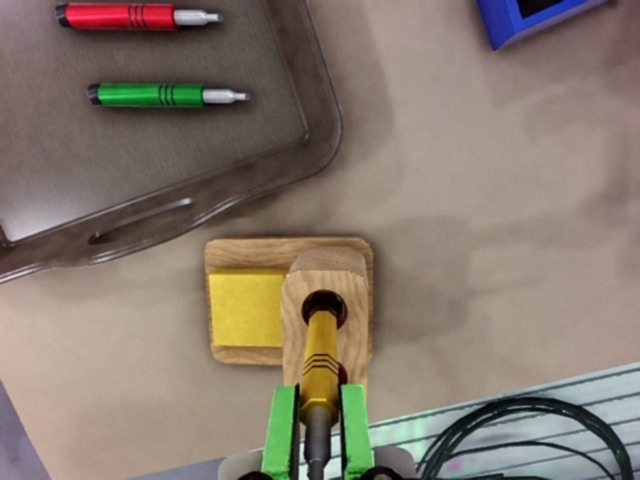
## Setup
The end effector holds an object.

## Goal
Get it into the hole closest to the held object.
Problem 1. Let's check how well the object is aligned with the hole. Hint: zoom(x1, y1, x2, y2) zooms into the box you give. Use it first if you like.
zoom(270, 270, 370, 370)
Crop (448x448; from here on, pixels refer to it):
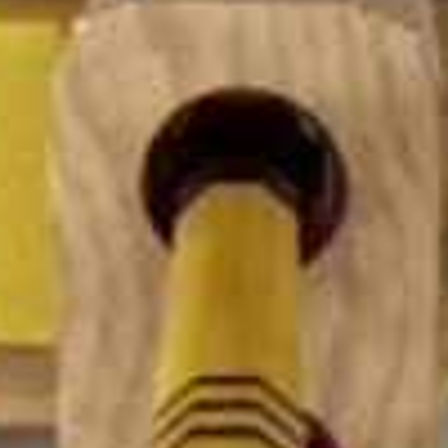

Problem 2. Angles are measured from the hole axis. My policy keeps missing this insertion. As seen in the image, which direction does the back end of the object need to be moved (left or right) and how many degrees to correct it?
Left, 4 degrees

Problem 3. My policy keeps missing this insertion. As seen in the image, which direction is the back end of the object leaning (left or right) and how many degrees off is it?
Right, 4 degrees

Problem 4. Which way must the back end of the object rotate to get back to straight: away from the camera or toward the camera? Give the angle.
Toward the camera, 3°

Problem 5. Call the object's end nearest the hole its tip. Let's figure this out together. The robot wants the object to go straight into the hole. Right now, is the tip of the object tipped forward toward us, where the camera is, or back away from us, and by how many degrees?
Forward toward us, 3 degrees.

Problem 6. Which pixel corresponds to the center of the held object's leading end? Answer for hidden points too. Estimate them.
[238, 207]

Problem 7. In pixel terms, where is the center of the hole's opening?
[243, 186]

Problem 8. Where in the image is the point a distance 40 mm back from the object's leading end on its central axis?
[230, 396]

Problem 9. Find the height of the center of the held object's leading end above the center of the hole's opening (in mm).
7.0 mm

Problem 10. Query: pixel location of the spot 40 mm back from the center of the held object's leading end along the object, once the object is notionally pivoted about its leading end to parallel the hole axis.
[204, 372]

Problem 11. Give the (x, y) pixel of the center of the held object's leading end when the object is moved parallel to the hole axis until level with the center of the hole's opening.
[243, 184]
